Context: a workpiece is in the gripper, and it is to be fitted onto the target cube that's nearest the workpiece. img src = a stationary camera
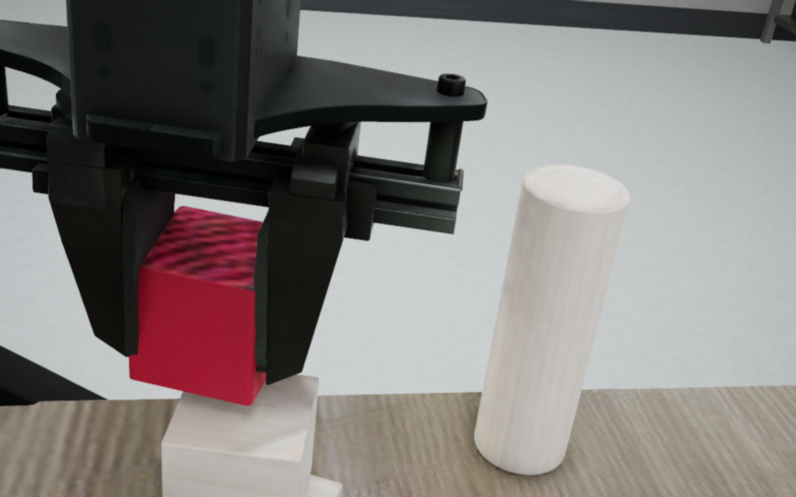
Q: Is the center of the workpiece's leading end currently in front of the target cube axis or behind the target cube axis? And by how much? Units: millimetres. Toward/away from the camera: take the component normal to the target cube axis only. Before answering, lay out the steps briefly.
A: Lower end at (213, 356), target cube at (244, 407)
Gap along the axis ≈ 4.7 mm
Pushed straight on, it lands at (213, 372)
Its miss has a component of 34.8 px away from the viewer
Scale that way ≈ 2.75 px/mm
Offset = 34.8 / 2.75 = 12.7 mm
Answer: behind, 12.7 mm
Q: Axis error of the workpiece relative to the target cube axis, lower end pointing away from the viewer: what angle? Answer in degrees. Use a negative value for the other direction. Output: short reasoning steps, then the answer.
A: If it were straight, the workpiece would be seen about 54° from end-on
It's seen about 53° from end-on
Its upper end leans 54 - 53 = 1° toward the viewer, so its lower end points away from the viewer
Answer: 1
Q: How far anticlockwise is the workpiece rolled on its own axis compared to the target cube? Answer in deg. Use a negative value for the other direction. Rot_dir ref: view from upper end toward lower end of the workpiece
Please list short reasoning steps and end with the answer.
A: Across its lower end, its midline runs from (155, 343) to (272, 369)
Matched to the target cube, that would run from (152, 348) to (274, 363)
So it's rolled about 8° clockwise
Answer: -8
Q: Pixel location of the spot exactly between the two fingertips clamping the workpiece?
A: (210, 336)
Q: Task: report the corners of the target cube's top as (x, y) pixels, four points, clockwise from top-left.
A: (194, 360), (320, 375), (301, 460), (159, 442)
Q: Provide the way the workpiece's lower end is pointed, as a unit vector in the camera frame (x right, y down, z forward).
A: [-0.11, 0.87, 0.49]
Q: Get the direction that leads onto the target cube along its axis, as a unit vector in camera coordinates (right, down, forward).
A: [-0.11, 0.87, 0.49]
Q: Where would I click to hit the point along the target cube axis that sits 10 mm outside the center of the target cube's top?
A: (246, 371)
